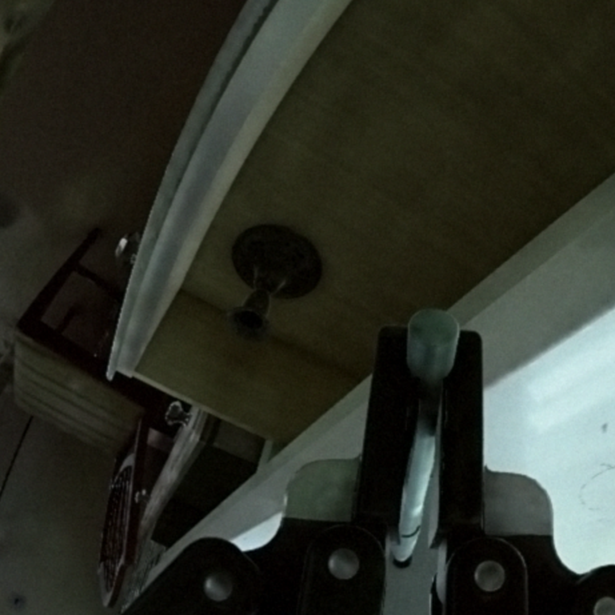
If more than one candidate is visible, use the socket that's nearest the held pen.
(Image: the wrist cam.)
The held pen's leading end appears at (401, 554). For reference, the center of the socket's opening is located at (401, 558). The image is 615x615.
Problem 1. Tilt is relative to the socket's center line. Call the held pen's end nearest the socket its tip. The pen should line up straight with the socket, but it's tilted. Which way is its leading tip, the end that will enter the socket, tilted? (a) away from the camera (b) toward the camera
a
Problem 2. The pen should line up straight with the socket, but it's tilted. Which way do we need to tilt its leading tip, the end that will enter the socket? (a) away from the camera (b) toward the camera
b
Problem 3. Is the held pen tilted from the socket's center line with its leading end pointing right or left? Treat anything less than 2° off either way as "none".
none
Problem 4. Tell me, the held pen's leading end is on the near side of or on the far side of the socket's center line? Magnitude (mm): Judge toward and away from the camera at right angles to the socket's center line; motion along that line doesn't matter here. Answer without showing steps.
Near side, 2.9 mm
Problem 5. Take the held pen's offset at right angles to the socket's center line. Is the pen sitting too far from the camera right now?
No
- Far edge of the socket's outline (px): (403, 548)
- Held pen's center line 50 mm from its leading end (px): (405, 524)
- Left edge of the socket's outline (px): (391, 556)
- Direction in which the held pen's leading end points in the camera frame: [0.00, 0.53, 0.85]
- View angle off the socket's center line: 16.7°
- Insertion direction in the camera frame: [-0.01, 0.59, 0.81]
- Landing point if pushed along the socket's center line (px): (399, 563)
